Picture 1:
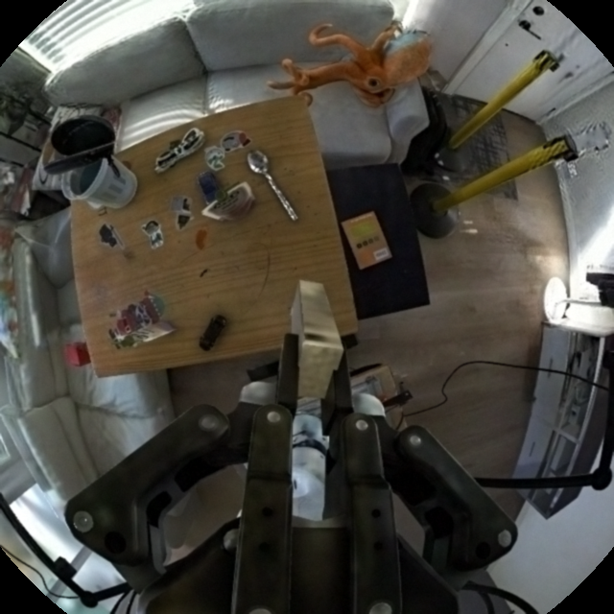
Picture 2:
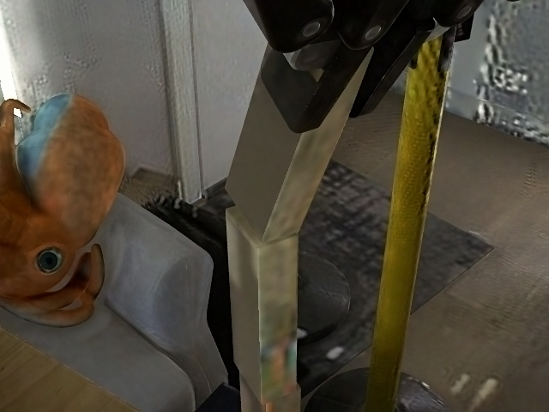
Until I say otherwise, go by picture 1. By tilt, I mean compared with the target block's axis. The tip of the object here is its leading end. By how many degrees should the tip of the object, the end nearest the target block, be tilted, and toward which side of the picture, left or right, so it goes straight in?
2.4° to the right
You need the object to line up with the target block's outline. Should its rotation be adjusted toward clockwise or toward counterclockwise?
It should be adjusted toward clockwise.
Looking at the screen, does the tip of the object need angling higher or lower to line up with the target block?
Lower
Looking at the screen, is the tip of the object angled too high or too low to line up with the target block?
Too high
